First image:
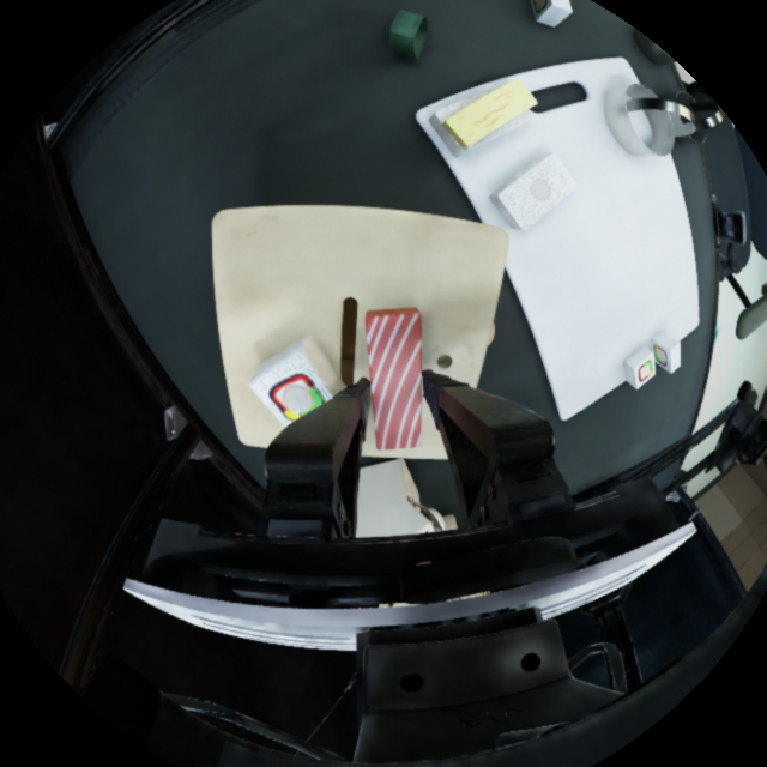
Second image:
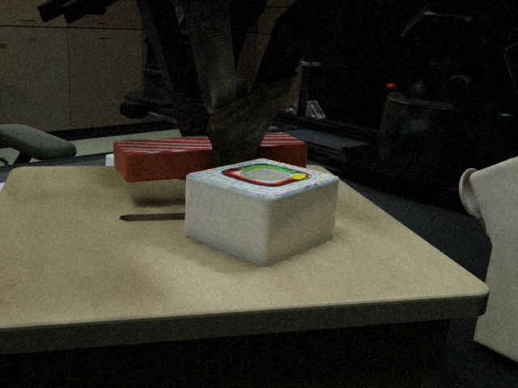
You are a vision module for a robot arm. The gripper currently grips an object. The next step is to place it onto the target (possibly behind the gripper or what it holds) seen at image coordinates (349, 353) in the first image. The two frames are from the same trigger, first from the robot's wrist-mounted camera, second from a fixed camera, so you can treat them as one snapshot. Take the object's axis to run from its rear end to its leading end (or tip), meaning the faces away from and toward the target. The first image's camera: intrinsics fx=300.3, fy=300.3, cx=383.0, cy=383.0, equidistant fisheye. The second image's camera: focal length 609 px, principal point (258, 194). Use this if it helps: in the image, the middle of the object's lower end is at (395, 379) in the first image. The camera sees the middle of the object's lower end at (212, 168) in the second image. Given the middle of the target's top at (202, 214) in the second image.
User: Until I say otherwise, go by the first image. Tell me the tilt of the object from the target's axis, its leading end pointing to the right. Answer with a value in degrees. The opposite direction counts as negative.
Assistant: 0
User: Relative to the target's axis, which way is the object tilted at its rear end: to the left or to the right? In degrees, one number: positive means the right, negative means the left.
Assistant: 0
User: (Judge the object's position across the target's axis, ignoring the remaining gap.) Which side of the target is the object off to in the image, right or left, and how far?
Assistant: Right, 24.2 mm
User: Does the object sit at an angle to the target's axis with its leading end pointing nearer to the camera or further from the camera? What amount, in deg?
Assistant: Further, 1 deg
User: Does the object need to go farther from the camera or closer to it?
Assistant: Closer to the camera, by 9.0 mm.
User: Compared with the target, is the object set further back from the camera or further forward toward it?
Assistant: Further back
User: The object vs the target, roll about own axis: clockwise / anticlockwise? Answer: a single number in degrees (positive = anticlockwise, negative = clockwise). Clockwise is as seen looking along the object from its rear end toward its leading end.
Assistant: 9
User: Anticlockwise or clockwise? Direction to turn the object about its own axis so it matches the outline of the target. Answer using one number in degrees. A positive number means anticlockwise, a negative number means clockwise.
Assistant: -9
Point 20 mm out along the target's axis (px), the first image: (345, 370)
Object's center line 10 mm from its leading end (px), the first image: (396, 389)
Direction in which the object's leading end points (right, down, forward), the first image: [-0.03, -0.48, 0.87]
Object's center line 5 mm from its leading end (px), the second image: (212, 156)
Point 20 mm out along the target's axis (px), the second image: (204, 162)
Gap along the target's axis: 11.3 mm
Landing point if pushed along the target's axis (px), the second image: (211, 194)
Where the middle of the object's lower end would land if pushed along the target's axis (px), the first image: (394, 369)
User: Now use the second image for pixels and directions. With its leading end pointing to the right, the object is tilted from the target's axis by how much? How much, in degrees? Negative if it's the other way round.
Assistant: 1
